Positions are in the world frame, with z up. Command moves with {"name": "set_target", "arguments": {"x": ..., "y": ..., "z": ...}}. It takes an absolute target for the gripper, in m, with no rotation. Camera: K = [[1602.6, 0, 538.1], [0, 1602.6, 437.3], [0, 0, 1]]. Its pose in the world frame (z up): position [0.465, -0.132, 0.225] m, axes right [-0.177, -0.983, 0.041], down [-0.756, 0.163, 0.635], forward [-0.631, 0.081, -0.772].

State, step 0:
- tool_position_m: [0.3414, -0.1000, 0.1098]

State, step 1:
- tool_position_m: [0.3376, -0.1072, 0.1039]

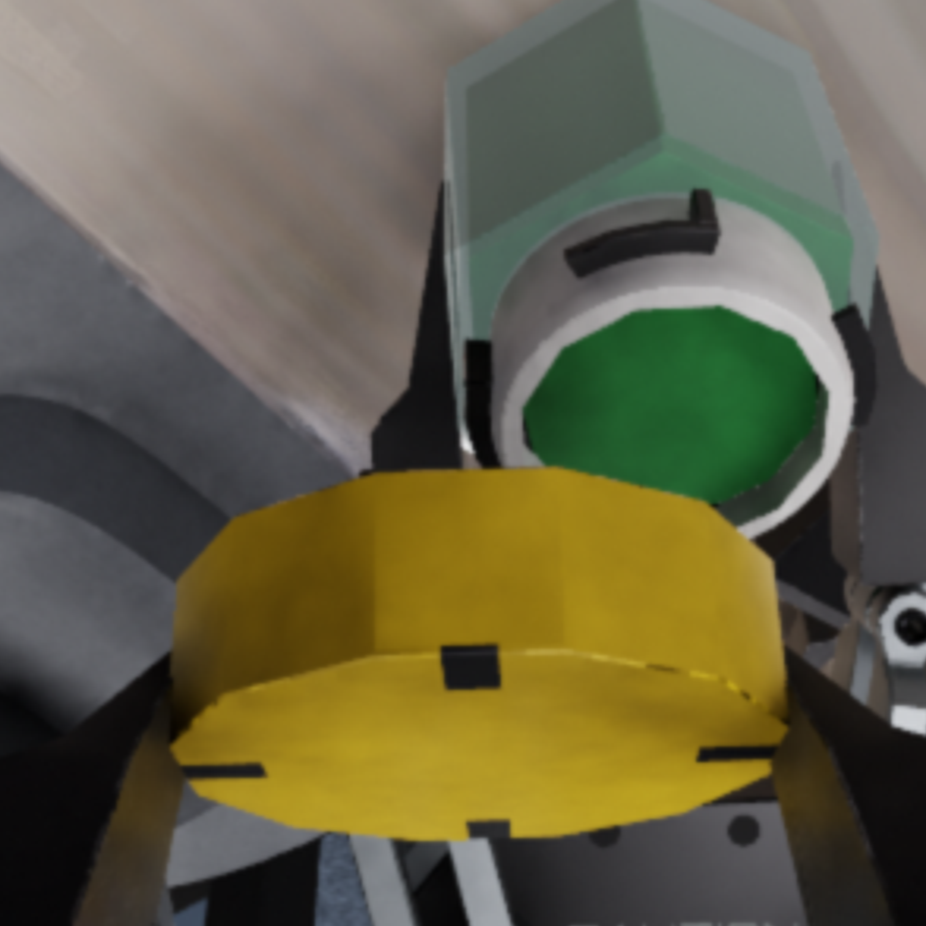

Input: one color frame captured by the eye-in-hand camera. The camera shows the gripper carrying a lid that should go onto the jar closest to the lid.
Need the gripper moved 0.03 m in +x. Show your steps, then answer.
Now at [0.3376, -0.1072, 0.1039]
Move by [0.0300, 0.0000, 0.0000]
x: 0.3376 + 0.0300 = 0.3676
y: -0.1072 + 0.0000 = -0.1072
z: 0.1039 + 0.0000 = 0.1039
Answer: {"name": "set_target", "arguments": {"x": 0.3676, "y": -0.1072, "z": 0.1039}}
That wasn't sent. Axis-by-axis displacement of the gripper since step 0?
[-0.0038, -0.0072, -0.0059]
